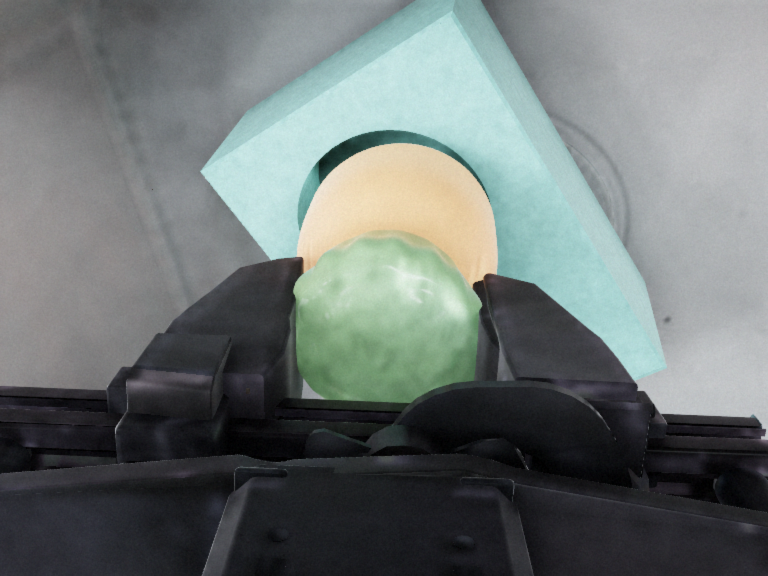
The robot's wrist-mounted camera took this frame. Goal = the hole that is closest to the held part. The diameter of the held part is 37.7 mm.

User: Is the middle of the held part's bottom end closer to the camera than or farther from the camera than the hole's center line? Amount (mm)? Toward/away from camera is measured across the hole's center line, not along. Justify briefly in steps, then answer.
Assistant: Leading end at [401, 232], hole at [394, 224]
Gap along the axis ≈ 4.8 mm
Pushed straight in, it lands at [404, 221]
Its miss has a component of 5.1 px closer to the camera
Scale that way ≈ 4.33 px/mm
Offset = 5.1 / 4.33 = 1.2 mm
Answer: 1.2 mm closer
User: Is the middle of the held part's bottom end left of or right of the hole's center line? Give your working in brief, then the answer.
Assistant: Leading end at [401, 232], hole at [394, 224]
Gap along the axis ≈ 4.8 mm
Pushed straight in, it lands at [404, 221]
Its miss has a component of 8.4 px right
Scale that way ≈ 4.89 px/mm
Offset = 8.4 / 4.89 = 1.7 mm
Answer: right
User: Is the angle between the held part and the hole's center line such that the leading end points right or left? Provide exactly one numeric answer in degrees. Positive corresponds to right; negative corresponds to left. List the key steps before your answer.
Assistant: Leading end at [401, 232]
30 mm back along its center line: [388, 308]
If it were straight, that would be at [381, 316]
The difference has a component of 5.1 px right
At about 5.95 px/mm, that's 5.1 / 5.95 = 0.9 mm
Its tail end leans asin(0.9 / 30) = 2° that way, so its leading end points left
Answer: -2
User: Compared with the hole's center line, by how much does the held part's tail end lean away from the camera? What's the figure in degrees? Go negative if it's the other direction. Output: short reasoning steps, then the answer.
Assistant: If it were straight, the held part would be seen about 29° from end-on
It's seen about 25° from end-on
Its tail end leans 29 - 25 = 4° closer to the camera, so its leading end points farther from the camera
Answer: -4
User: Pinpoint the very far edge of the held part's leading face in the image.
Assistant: [382, 311]
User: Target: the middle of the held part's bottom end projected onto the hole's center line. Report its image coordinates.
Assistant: [392, 235]
